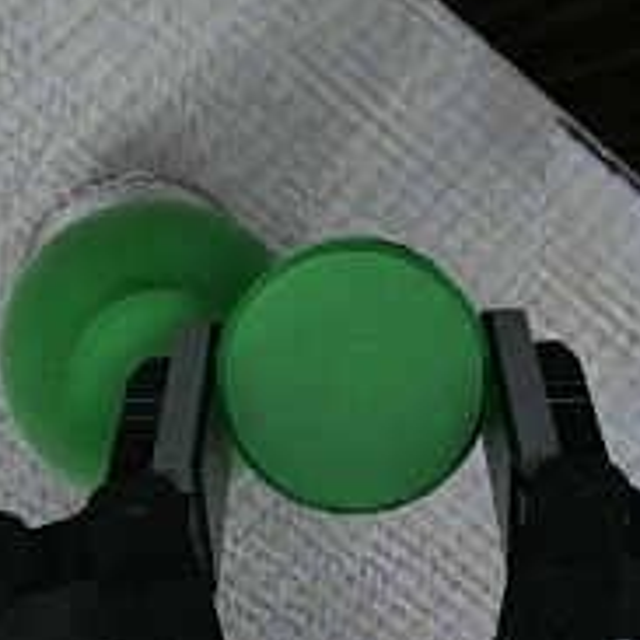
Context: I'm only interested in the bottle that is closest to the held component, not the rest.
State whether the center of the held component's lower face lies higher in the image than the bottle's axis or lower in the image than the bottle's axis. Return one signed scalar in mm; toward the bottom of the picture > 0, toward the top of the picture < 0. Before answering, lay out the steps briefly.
Leading end at [353, 363], bottle at [161, 386]
Gap along the axis ≈ 26.3 mm
Pushed straight on, it lands at [328, 345]
Its miss has a component of 38.0 px toward the top of the picture
Scale that way ≈ 5.73 px/mm
Offset = 38.0 / 5.73 = 6.6 mm
Answer: -6.6

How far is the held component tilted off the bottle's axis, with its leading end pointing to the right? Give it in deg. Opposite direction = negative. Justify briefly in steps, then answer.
Leading end at [353, 363]
10 mm back along its center line: [353, 372]
If it were straight, that would be at [364, 371]
The difference has a component of 10.9 px to the left
At about 6.62 px/mm, that's 10.9 / 6.62 = 1.6 mm
Its back end leans asin(1.6 / 10) = 9° that way, so its leading end points to the right
Answer: 9

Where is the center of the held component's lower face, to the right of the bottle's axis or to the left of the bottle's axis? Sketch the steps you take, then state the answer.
Leading end at [353, 363], bottle at [161, 386]
Gap along the axis ≈ 26.3 mm
Pushed straight on, it lands at [328, 345]
Its miss has a component of 167.2 px to the right
Scale that way ≈ 5.74 px/mm
Offset = 167.2 / 5.74 = 29.1 mm
Answer: right
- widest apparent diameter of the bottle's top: 194 px
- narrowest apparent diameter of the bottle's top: 187 px
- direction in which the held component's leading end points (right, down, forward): [0.02, -0.05, 1.00]
